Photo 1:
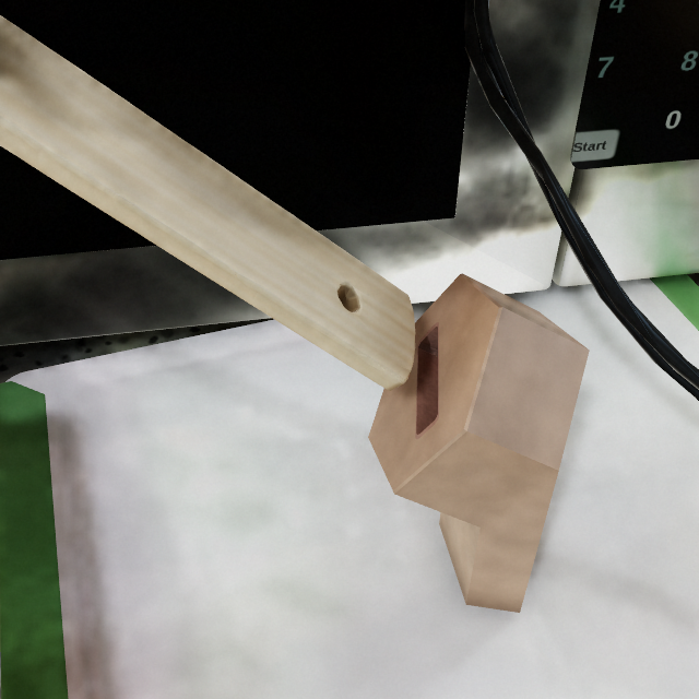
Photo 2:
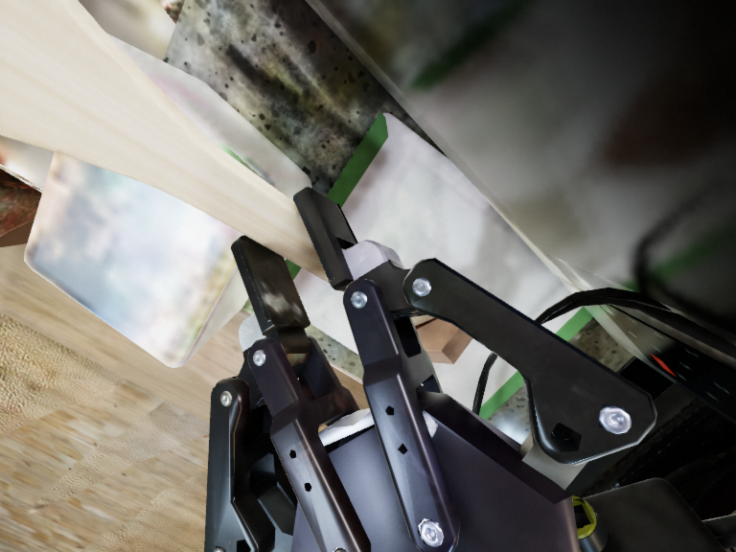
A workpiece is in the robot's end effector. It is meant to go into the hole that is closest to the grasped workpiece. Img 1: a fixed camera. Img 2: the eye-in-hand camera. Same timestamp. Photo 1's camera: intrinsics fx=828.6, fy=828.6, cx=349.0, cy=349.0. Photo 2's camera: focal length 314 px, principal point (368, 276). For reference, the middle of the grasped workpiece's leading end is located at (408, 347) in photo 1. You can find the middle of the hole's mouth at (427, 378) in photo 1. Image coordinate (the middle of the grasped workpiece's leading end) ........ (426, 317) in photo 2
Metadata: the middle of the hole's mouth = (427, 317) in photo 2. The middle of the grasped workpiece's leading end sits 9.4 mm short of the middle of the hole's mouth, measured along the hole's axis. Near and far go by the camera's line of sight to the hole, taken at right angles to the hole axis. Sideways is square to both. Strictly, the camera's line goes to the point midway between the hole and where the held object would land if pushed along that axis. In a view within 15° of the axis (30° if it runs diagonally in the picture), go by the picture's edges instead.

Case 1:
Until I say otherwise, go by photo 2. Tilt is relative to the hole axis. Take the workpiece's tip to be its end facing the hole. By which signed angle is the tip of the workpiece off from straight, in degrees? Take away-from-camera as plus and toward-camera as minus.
+12°
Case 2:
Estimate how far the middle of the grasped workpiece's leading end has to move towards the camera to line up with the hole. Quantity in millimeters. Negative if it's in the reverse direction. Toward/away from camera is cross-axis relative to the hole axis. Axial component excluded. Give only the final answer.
-6.0
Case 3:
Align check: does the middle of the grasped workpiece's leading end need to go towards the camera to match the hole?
no
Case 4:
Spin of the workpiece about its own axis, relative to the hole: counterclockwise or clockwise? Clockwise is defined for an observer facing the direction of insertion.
clockwise
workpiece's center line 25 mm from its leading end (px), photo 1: (332, 297)
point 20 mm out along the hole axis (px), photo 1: (358, 347)
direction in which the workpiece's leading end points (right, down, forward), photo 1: [0.73, 0.46, 0.50]
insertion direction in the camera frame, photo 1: [0.87, 0.38, 0.31]
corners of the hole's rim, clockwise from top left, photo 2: (408, 322), (443, 303), (448, 313), (411, 331)
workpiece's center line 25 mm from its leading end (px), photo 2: (412, 309)
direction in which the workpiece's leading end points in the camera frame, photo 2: [0.51, 0.34, 0.79]
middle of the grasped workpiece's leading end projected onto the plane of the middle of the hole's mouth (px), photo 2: (431, 323)
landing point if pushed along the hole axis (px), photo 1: (440, 362)
